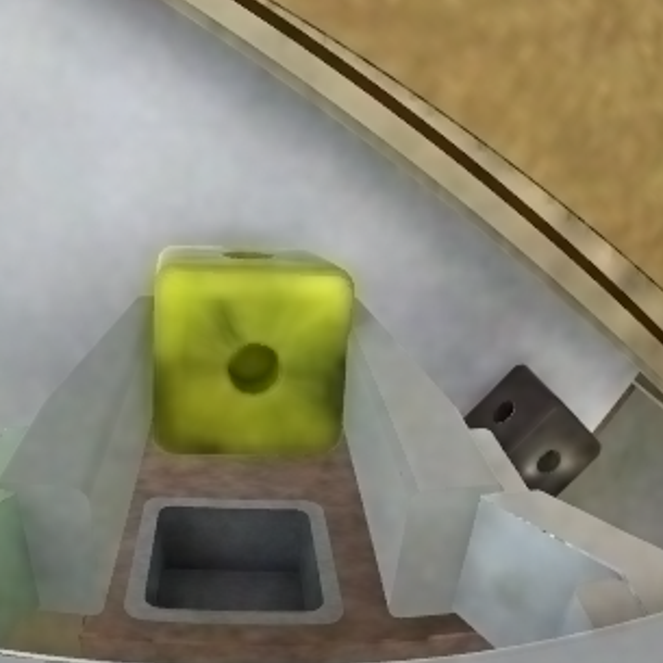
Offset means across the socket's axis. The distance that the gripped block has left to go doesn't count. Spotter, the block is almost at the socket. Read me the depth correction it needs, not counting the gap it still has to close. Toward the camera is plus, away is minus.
+3.0 mm
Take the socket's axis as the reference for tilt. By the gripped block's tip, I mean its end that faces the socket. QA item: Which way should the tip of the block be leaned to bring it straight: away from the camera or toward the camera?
The tip should be leaned 6° away from the camera.
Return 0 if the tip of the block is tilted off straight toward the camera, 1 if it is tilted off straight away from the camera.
0
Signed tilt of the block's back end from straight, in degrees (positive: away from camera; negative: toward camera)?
+6°
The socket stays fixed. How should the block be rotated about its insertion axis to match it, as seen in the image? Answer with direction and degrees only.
clockwise 5 degrees
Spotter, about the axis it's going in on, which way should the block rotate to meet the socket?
Clockwise
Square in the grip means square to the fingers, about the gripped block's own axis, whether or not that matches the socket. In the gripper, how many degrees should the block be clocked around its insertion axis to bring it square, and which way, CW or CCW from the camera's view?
6° CW
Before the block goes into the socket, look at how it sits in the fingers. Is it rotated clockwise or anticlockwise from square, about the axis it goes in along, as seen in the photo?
It's rotated anticlockwise from square.
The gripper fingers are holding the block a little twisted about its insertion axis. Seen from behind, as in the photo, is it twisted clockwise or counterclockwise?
Counterclockwise
